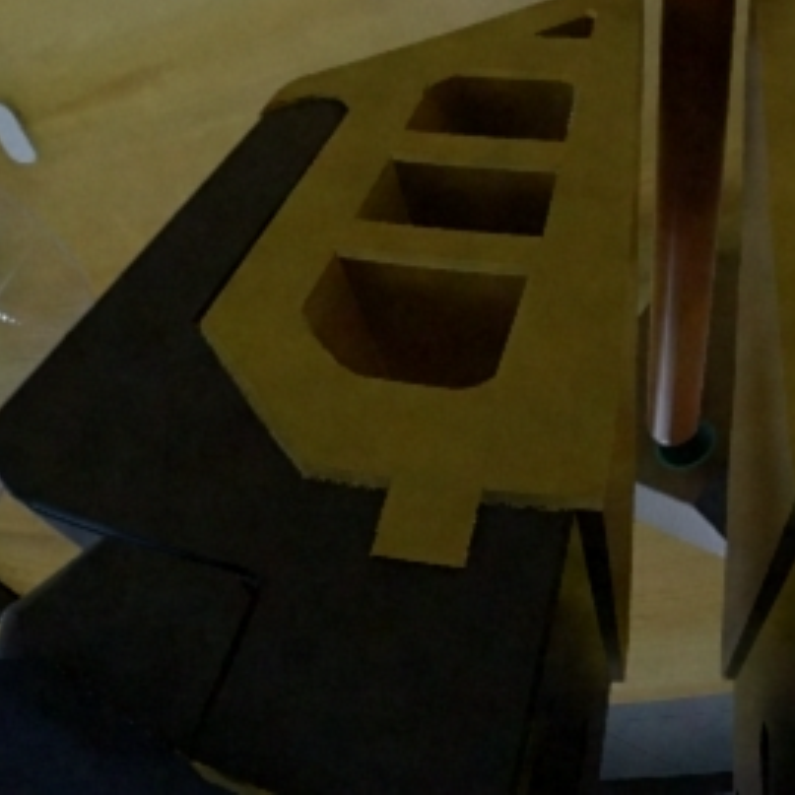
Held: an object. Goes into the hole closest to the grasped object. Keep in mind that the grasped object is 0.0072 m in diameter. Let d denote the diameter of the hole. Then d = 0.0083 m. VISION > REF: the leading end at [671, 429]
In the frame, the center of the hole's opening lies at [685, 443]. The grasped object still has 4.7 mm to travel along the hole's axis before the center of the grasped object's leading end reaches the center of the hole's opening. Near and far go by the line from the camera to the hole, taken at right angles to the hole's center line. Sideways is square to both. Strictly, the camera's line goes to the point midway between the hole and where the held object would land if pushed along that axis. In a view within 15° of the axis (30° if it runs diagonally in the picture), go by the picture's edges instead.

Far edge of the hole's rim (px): [672, 427]
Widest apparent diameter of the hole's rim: 56 px
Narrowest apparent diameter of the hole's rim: 41 px
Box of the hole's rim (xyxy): [659, 420, 712, 466]
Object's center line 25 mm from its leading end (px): [677, 348]
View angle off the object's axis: 26 deg
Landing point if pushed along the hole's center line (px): [684, 444]
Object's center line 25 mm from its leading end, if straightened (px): [596, 337]
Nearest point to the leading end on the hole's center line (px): [673, 428]

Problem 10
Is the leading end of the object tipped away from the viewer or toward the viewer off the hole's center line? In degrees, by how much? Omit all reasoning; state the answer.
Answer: 20 deg away

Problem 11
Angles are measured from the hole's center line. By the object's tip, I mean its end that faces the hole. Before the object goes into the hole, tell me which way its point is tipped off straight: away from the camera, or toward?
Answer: Away

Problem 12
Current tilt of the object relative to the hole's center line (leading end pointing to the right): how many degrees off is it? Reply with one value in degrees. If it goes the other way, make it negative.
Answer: -17
